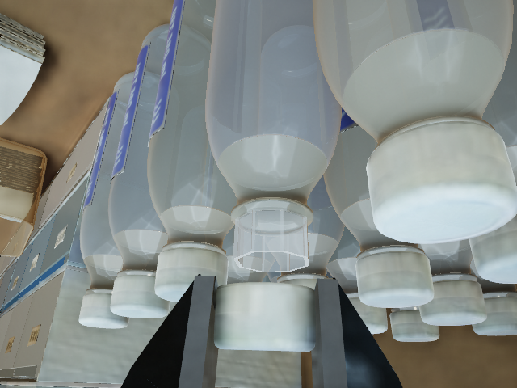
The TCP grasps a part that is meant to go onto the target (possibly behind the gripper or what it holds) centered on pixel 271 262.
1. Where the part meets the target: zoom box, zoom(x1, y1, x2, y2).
zoom(200, 190, 380, 370)
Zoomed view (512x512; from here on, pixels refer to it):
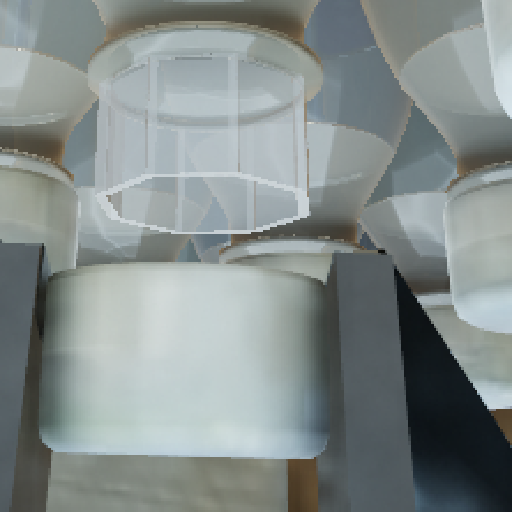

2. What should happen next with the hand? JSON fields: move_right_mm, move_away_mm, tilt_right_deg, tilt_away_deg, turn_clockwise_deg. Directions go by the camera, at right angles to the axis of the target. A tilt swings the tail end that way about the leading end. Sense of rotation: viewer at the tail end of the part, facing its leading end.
{"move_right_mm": 2.0, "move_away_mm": 2.7, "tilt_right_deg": 0, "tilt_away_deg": -5, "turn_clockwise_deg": 0}

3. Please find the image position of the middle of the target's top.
(203, 205)

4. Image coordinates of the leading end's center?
(186, 284)

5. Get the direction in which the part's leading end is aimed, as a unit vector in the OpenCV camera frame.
[0.03, -0.93, 0.37]

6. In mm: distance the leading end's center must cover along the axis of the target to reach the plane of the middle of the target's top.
10.2 mm

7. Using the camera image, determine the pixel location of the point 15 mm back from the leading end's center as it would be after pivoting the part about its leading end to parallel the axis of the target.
(183, 423)

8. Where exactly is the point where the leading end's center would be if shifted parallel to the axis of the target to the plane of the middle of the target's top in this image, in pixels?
(187, 199)
